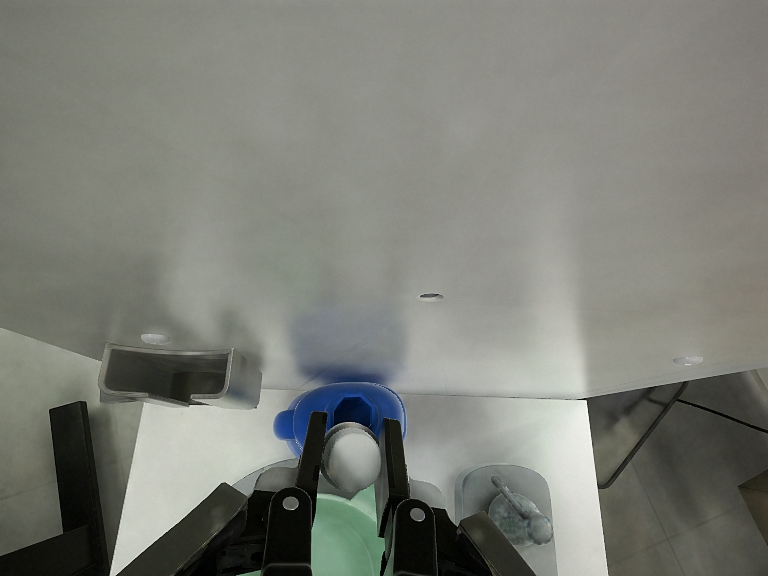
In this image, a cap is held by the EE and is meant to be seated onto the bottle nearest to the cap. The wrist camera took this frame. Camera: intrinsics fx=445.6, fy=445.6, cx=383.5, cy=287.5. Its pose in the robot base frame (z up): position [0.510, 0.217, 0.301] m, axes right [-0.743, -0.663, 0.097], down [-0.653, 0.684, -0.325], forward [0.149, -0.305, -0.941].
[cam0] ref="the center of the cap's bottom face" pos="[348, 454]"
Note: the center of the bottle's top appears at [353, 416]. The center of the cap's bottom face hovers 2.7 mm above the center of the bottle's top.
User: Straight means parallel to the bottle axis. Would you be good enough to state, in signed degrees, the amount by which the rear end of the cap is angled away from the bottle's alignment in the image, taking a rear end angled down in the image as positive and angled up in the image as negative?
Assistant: +3.3°
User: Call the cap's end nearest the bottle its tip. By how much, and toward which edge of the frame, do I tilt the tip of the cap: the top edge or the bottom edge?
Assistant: 3.3° toward the bottom edge
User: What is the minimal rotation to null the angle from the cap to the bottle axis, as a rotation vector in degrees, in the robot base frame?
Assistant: [0, 5, 0]
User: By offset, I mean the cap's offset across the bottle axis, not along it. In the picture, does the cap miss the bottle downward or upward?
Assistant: It misses downward in the picture.
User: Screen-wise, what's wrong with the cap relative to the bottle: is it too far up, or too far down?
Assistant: It's too far down on the screen.
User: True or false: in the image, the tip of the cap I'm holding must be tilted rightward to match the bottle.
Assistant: True
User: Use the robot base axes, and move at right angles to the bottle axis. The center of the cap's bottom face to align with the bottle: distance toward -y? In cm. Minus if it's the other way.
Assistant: 1.20
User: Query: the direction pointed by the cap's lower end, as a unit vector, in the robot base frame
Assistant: [0.08, 0.00, -1.00]
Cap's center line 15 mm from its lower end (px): [352, 458]
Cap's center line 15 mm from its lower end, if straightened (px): [349, 455]
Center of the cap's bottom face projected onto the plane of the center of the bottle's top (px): [348, 454]
